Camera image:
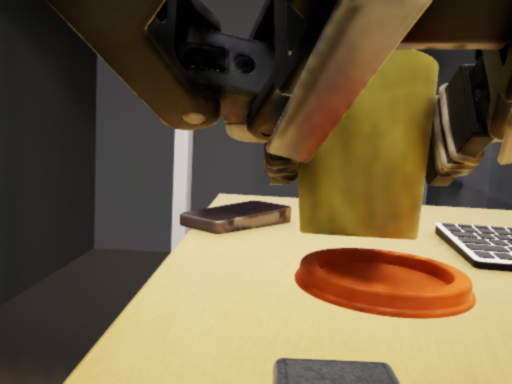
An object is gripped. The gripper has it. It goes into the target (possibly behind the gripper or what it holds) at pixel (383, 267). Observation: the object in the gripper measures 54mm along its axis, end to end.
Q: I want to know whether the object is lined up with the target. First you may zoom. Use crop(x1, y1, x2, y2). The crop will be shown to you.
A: crop(190, 0, 500, 310)
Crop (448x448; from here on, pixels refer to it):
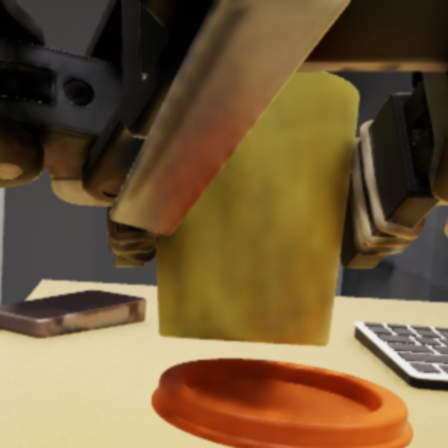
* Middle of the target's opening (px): (279, 386)
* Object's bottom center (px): (241, 341)
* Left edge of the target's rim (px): (183, 376)
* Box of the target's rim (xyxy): [185, 363, 381, 416]
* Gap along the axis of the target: 7.0 mm
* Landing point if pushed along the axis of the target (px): (239, 373)
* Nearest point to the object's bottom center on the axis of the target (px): (282, 353)
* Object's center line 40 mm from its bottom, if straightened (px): (256, 156)

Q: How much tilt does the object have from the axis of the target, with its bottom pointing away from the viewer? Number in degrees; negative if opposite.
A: -11

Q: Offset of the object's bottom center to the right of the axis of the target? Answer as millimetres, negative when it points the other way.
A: -8.6

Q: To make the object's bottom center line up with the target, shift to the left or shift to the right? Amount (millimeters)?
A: Right, 8.6 mm

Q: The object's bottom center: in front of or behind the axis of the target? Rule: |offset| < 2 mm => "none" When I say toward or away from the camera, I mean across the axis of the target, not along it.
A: Behind
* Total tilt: 12 degrees
